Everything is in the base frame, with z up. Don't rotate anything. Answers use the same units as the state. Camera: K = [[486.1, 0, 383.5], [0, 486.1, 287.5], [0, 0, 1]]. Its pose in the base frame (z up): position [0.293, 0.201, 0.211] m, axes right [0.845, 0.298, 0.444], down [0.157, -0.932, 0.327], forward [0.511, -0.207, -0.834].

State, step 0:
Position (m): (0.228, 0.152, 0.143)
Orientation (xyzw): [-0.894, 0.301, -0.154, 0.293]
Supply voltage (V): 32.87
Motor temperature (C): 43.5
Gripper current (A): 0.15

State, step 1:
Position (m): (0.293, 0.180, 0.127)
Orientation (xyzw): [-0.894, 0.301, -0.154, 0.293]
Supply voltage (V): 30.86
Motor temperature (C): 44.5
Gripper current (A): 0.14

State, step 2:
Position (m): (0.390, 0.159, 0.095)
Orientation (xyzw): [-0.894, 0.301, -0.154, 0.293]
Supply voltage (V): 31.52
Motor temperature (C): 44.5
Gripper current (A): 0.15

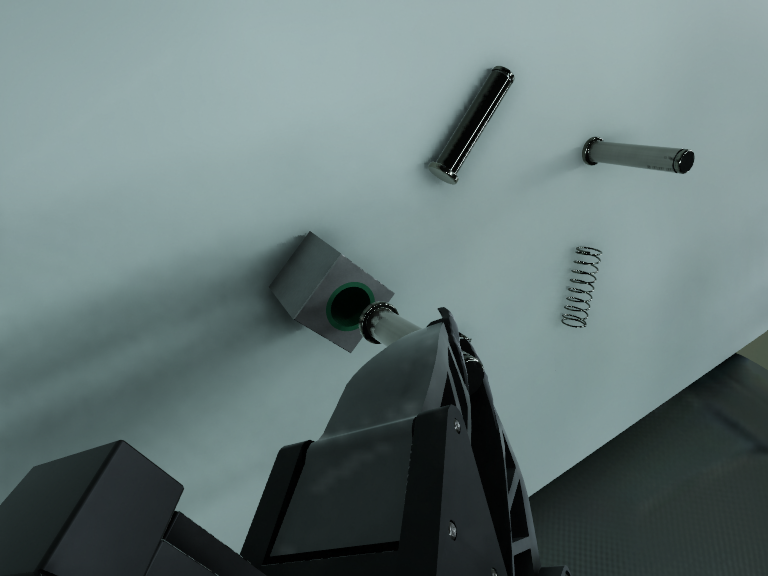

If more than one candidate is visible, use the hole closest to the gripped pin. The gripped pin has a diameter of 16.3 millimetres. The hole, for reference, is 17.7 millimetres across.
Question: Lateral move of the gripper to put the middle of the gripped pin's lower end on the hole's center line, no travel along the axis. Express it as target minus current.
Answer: (-0.002, -0.002, 0.000)

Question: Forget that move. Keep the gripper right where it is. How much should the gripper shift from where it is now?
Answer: (0.000, 0.000, 0.000)
